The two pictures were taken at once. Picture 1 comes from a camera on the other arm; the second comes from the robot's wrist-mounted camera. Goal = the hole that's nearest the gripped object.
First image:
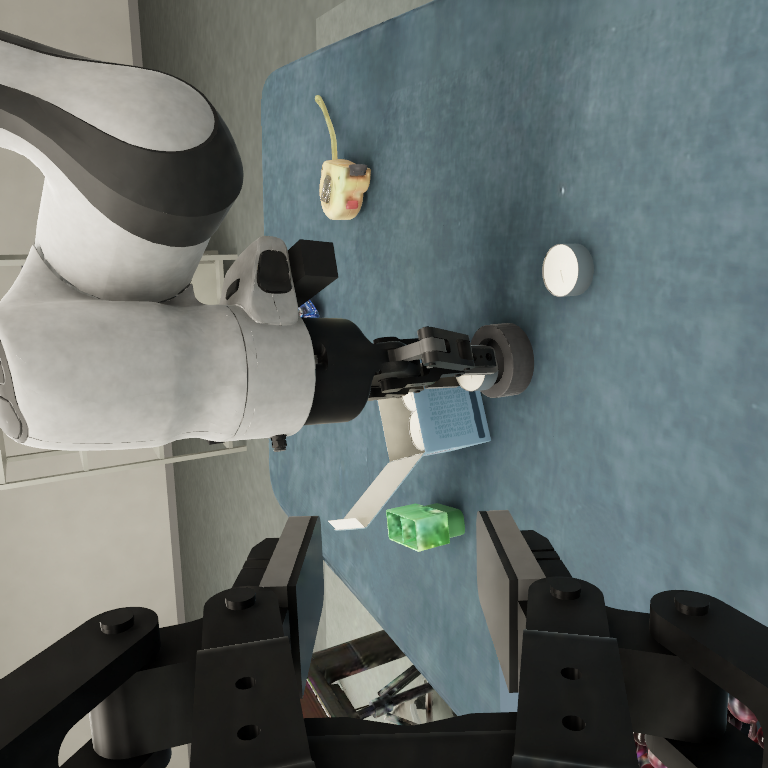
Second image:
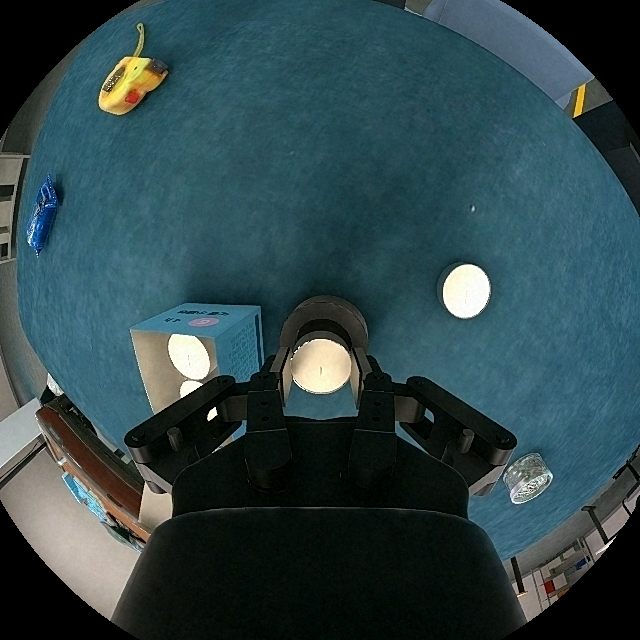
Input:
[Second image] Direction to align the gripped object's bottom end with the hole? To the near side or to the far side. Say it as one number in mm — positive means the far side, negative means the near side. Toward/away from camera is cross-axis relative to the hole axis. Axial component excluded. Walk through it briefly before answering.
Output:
The second image: leading end at [321, 357], hole at [322, 346]
The first image: leading end at [482, 367], hole at [489, 361]
Let g be the gap along the axis, d the offset away from the second image's camera, and s the offset to the right in the second image
s ≈ 1.2 mm
In the second image it looks 7.2 mm out along the axis: 0.42 g + 0.91 d - 0.01 s = 7.2
In the first image it looks 6.3 mm out along the axis: 0.81 g + 0.06 d - 0.59 s = 6.3
Solving: g = 8.4 mm, d = 4.1 mm
So: -4.1
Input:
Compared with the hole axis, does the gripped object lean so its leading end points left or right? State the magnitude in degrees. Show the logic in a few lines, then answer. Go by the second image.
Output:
Leading end at [321, 357]
10 mm back along its center line: [321, 364]
If it were straight, that would be at [318, 364]
The difference has a component of 2.2 px right
At about 1.61 px/mm, that's 2.2 / 1.61 = 1.4 mm
Its tail end leans asin(1.4 / 10) = 8° that way, so its leading end points left
So: left, 8 degrees
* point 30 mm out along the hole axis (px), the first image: [459, 365]
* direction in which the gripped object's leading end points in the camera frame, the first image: [0.81, -0.07, 0.58]
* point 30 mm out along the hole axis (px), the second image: [315, 367]
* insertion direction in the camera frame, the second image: [0.15, -0.30, 0.94]
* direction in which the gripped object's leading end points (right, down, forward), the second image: [0.00, -0.30, 0.95]
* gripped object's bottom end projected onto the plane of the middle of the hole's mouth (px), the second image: [322, 352]
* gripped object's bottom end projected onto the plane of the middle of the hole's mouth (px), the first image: [490, 366]
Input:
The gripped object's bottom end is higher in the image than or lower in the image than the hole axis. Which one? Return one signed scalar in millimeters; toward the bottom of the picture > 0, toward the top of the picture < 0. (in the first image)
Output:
+4.2
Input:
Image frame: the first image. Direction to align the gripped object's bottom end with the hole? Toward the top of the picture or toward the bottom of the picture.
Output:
up
